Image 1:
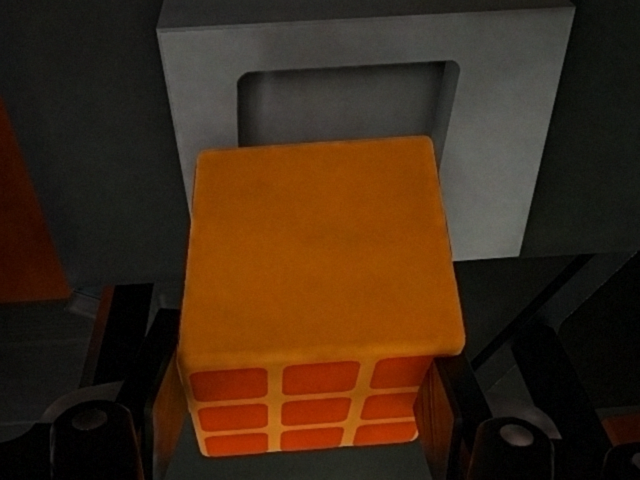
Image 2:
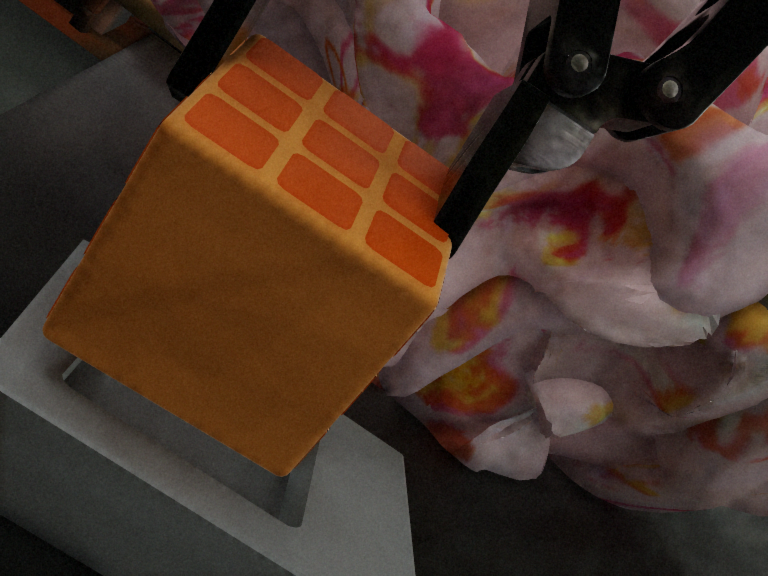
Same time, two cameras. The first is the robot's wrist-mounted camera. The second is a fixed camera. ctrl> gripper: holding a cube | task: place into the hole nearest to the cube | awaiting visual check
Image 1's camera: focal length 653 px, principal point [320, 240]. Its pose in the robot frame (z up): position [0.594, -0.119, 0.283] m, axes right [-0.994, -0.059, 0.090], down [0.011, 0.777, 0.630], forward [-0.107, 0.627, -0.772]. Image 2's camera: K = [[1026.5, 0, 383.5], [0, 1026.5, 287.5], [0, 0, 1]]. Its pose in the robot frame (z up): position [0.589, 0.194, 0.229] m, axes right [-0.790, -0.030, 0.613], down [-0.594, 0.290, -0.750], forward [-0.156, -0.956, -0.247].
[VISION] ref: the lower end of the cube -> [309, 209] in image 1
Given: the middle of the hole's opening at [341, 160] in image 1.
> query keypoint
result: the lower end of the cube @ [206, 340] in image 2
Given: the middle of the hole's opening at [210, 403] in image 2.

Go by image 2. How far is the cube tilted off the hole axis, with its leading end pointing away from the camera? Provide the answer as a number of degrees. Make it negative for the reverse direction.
+14.7
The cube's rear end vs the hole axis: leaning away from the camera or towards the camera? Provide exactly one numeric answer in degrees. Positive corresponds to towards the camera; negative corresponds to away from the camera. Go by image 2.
+14.7
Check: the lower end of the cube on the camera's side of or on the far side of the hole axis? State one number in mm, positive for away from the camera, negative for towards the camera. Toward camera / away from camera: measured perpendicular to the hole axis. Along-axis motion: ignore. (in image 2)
-7.2
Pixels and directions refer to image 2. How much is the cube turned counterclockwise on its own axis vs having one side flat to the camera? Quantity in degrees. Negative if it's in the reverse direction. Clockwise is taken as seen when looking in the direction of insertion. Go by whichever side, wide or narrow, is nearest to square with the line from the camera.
+9.2
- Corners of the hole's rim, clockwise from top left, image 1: [220, 73], [459, 59], [438, 230], [242, 245]
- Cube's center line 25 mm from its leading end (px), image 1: [315, 288]
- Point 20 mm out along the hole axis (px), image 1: [349, 201]
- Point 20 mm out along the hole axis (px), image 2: [261, 338]
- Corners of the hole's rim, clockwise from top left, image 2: [121, 285], [321, 419], [314, 542], [61, 381]
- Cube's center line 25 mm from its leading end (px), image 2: [266, 264]
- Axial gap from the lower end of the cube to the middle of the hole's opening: 14.6 mm
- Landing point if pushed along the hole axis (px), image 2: [168, 389]
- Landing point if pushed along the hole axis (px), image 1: [305, 179]
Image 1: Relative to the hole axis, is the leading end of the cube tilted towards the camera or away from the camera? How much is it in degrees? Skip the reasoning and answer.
14.4 degrees towards
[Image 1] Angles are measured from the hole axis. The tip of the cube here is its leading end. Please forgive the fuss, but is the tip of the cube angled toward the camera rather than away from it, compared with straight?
Yes
